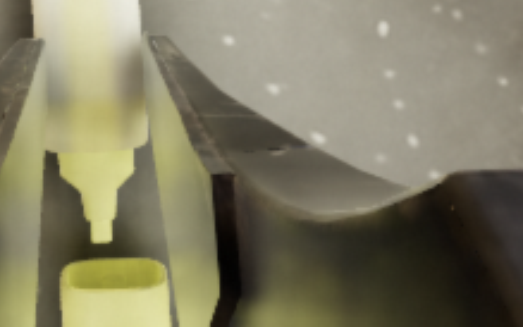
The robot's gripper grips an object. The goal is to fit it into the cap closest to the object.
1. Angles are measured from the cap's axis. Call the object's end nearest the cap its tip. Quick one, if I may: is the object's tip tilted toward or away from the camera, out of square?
Away
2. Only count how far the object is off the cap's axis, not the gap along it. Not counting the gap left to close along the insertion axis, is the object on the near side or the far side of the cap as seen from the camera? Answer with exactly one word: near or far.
near
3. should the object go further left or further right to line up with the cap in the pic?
further right
